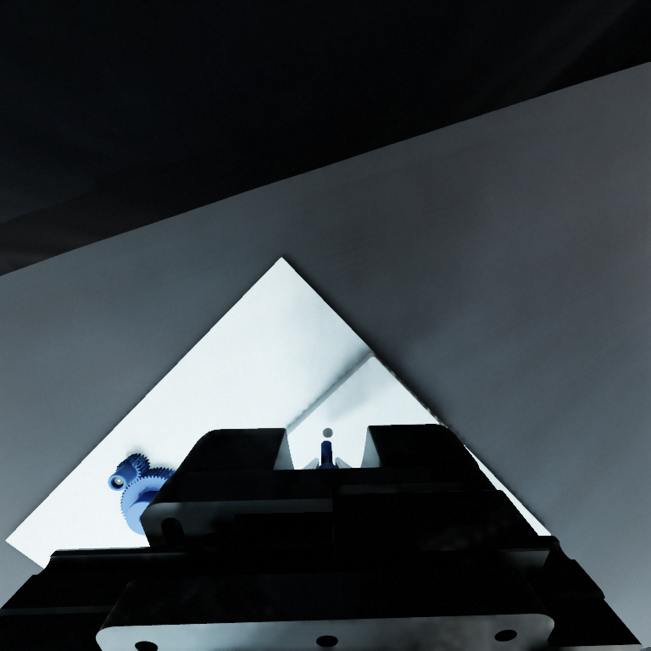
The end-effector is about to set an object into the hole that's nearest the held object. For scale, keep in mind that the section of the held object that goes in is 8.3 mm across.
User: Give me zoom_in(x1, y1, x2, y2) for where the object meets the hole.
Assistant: zoom_in(280, 390, 380, 490)
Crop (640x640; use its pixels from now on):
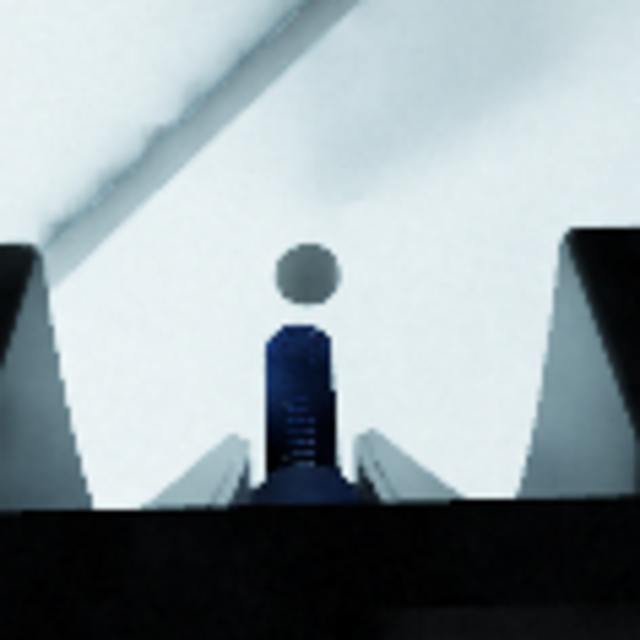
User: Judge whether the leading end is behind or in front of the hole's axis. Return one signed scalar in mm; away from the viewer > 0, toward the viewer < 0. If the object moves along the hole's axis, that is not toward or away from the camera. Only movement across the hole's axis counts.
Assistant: -4
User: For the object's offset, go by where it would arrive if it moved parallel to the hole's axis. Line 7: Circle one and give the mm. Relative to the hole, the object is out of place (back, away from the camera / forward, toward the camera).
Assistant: Forward, toward the camera, 4 mm
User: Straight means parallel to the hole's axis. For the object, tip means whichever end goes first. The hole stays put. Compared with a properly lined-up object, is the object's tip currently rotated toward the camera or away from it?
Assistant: The tip is rotated 9° toward the camera.
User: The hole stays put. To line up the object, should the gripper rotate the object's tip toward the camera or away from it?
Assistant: Rotate the tip 9° away from the camera.
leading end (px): (298, 347)
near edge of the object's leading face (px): (296, 319)
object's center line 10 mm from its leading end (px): (300, 421)
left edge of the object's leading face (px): (263, 349)
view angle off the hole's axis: 34 deg
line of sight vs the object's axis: 46 deg
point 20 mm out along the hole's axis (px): (312, 381)
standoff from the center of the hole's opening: 19 mm
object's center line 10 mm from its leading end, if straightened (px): (299, 409)
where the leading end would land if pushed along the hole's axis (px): (295, 250)
